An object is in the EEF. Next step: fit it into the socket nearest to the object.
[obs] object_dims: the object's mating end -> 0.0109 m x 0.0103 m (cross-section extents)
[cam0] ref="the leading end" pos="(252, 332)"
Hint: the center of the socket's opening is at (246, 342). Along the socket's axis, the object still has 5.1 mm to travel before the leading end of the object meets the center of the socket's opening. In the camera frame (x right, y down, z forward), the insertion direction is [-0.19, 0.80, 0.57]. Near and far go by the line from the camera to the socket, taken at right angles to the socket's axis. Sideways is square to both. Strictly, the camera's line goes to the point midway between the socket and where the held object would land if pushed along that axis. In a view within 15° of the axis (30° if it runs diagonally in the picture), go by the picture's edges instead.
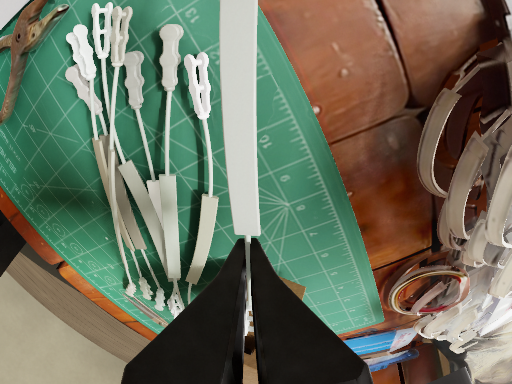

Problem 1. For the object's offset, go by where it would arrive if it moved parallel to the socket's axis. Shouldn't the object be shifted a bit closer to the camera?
Yes
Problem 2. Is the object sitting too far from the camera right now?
Yes
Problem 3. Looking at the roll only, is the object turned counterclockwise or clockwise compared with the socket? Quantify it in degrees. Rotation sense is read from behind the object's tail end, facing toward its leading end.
11 degrees counterclockwise
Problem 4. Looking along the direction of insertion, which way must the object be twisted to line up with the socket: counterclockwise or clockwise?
clockwise
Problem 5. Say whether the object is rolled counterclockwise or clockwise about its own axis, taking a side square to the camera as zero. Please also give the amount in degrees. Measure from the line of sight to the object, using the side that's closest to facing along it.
18 degrees clockwise
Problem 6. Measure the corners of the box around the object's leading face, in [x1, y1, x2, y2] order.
[243, 325, 262, 339]
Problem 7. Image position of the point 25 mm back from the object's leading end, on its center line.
(250, 312)
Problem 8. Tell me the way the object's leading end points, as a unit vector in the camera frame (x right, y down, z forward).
[0.05, 0.85, 0.53]
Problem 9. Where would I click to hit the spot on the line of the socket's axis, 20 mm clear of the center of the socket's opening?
(252, 331)
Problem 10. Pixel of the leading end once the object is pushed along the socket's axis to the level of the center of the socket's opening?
(251, 335)
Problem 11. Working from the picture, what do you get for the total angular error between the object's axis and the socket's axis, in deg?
14
